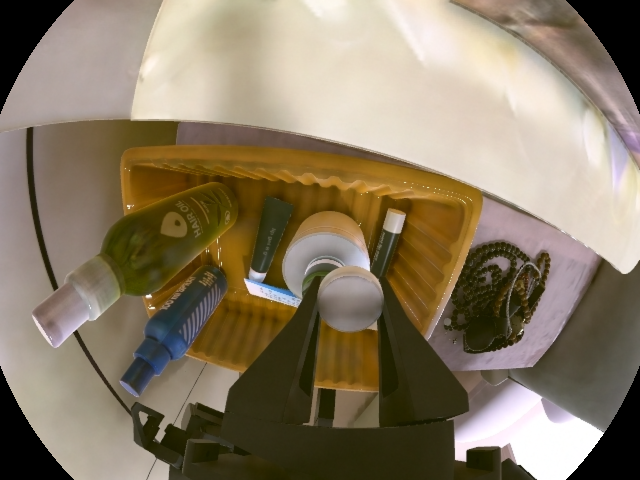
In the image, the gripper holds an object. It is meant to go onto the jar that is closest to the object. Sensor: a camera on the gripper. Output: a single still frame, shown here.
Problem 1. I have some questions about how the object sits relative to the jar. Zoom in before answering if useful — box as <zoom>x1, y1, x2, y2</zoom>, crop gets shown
<zoom>270, 190, 460, 380</zoom>
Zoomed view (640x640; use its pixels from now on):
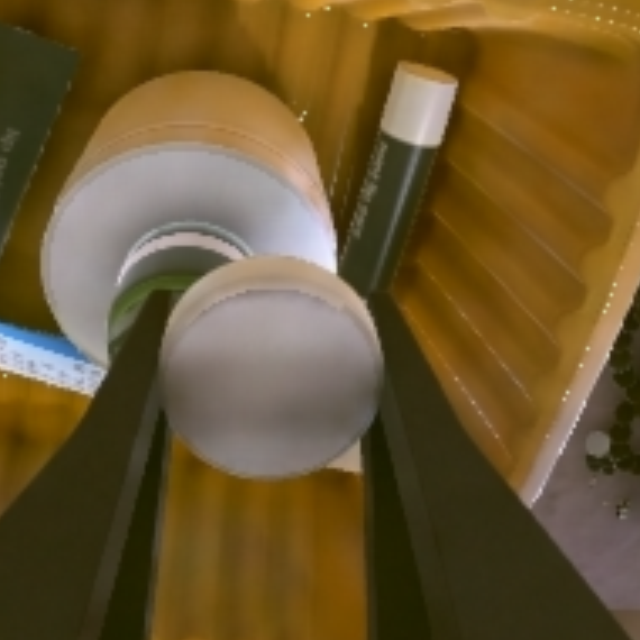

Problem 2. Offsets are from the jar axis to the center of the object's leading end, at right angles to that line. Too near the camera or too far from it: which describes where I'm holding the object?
Too near the camera.

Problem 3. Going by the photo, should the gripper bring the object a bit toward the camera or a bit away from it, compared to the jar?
A bit away from the camera, 14 mm.

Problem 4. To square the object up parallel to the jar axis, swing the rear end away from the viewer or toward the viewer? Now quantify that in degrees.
Away, 11 degrees

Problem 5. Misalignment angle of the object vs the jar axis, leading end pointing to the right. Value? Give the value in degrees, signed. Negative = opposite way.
1
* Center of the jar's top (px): (181, 372)
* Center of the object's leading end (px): (269, 357)
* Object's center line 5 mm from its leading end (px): (270, 372)
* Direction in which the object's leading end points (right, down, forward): [0.10, -0.19, 0.98]
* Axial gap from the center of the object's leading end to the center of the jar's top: 14 mm
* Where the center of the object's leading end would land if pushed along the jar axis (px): (268, 307)
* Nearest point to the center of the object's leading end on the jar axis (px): (173, 425)
